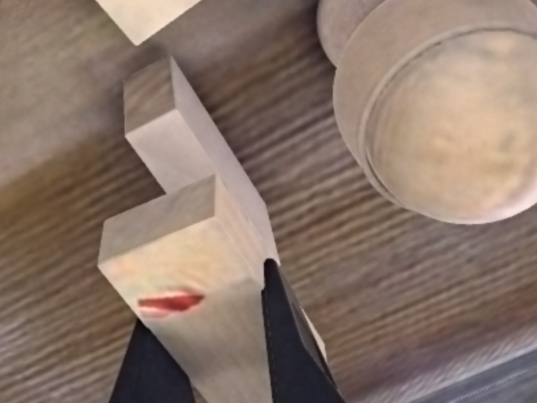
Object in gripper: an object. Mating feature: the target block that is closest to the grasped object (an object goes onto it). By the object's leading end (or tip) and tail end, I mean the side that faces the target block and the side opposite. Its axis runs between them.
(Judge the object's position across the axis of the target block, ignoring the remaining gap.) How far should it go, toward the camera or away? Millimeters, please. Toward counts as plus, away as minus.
+2 mm
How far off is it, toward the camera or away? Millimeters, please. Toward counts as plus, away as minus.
-2 mm
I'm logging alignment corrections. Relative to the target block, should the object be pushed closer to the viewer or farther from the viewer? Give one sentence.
It should be pushed closer to the viewer.
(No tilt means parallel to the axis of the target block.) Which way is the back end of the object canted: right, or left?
It's canted left.
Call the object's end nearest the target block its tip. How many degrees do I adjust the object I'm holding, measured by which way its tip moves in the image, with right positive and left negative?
-6°
